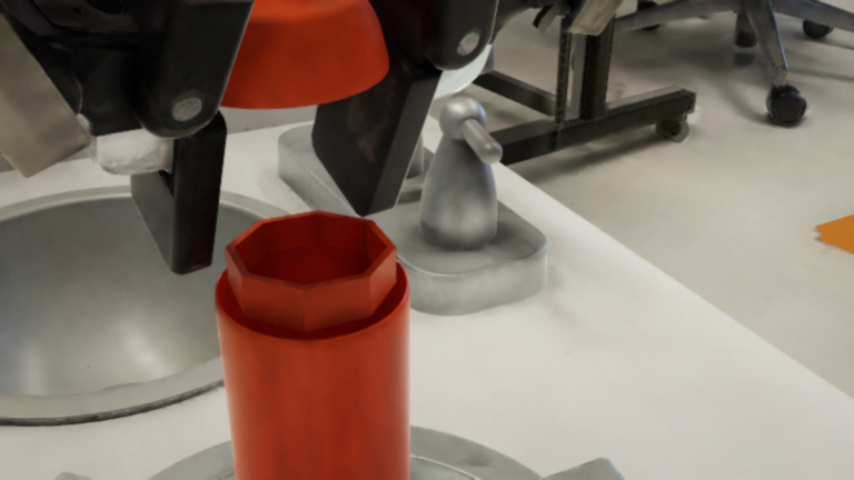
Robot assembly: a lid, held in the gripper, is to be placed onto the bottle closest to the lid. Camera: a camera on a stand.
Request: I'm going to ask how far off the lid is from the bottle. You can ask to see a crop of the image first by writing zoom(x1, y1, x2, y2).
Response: zoom(60, 0, 500, 440)
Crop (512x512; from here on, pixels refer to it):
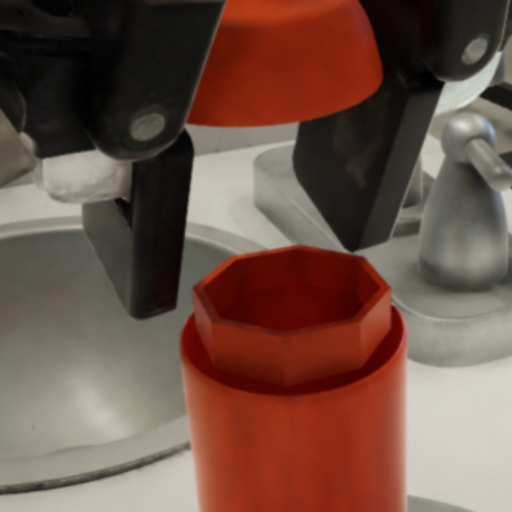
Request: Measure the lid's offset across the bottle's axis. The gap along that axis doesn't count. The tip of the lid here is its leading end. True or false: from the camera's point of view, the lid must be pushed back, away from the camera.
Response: False
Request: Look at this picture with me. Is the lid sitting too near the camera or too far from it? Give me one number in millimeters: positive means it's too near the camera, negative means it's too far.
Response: -4.2 mm
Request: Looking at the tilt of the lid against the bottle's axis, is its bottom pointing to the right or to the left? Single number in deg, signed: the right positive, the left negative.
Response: 1
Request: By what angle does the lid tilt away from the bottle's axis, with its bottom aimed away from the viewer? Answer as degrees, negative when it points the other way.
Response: 1
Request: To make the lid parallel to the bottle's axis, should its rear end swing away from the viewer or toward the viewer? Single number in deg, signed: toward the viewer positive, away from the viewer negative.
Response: -1
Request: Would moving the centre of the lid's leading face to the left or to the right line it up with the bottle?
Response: Right
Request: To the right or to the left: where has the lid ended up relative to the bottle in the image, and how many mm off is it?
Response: To the left, 3.4 mm
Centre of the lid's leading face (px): (257, 82)
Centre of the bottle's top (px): (291, 287)
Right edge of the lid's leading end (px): (382, 76)
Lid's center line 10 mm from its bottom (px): (251, 12)
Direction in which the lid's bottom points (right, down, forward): [0.01, 0.88, 0.48]
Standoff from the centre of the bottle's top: 30.5 mm
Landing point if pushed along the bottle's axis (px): (267, 275)
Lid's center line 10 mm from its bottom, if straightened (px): (253, 12)
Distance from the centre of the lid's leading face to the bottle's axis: 5.4 mm
